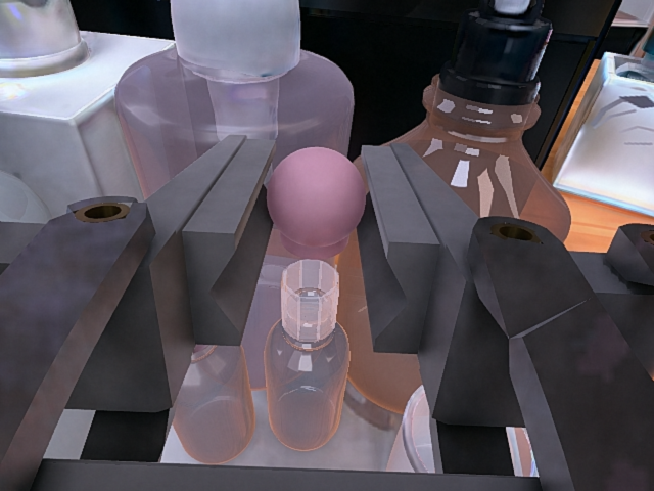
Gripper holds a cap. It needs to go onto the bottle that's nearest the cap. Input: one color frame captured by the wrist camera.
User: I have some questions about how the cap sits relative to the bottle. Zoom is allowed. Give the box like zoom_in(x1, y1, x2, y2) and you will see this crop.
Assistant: zoom_in(190, 140, 410, 360)
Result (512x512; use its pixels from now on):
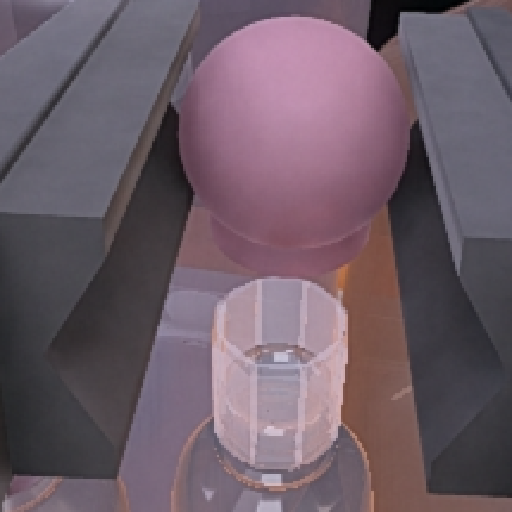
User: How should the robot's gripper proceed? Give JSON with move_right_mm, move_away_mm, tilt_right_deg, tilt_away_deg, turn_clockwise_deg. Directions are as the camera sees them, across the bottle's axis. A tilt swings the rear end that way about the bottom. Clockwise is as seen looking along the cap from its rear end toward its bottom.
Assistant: {"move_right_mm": -0.4, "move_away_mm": -0.1, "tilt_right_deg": 0, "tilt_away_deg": 0, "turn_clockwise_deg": 0}
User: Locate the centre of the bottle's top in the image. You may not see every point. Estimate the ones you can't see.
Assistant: [281, 320]
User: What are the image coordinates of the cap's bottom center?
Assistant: [289, 223]
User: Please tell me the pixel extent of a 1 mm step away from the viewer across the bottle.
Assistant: 5.6
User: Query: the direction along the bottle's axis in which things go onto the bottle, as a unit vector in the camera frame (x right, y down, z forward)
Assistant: [-0.06, 0.74, 0.67]
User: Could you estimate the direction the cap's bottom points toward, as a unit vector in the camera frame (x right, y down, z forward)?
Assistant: [-0.06, 0.74, 0.67]
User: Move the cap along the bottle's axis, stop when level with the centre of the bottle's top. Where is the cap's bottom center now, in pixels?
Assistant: [285, 320]
